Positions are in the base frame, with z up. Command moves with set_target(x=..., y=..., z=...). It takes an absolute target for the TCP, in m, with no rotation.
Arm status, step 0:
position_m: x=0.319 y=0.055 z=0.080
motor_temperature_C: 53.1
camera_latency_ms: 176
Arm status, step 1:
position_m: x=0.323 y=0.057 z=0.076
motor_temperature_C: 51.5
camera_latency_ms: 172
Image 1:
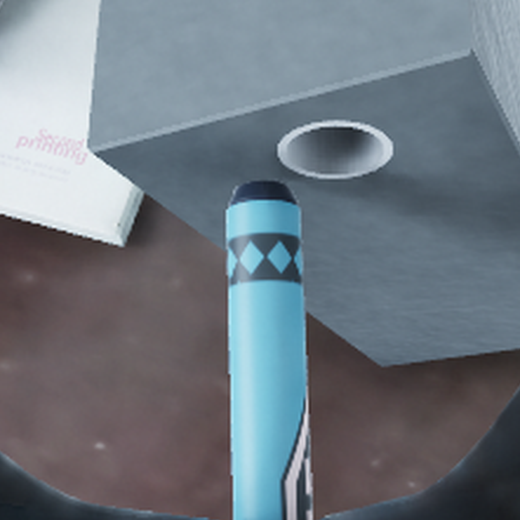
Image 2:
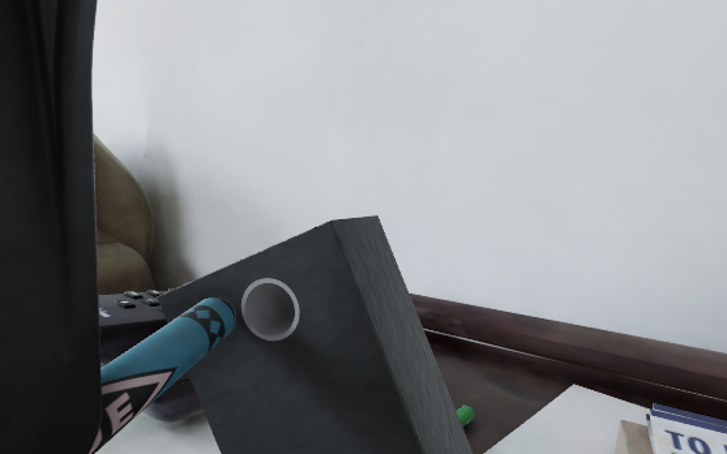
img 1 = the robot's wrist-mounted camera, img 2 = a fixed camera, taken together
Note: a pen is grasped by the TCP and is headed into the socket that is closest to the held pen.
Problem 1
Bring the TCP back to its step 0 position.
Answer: set_target(x=0.319, y=0.055, z=0.080)
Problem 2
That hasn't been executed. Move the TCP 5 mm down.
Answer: set_target(x=0.323, y=0.057, z=0.071)
